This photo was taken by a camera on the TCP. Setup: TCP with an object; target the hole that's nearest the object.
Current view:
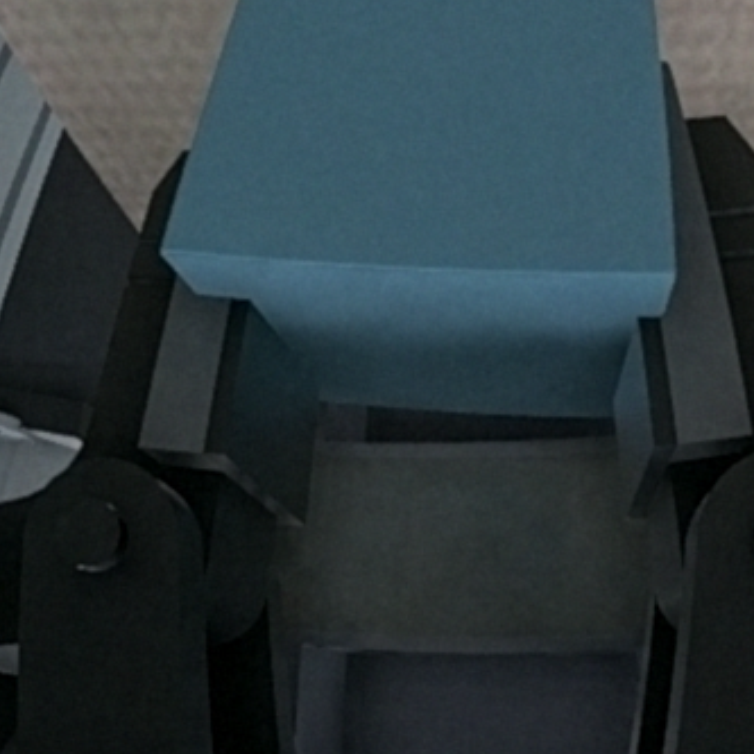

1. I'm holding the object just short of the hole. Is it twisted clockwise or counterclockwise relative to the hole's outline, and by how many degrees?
Clockwise, 4 degrees.

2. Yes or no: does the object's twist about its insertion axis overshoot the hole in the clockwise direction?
Yes

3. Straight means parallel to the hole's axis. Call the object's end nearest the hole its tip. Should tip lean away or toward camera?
toward

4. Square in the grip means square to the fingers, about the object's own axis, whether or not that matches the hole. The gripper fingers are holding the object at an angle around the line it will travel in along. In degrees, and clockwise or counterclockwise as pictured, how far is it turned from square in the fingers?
5 degrees, clockwise
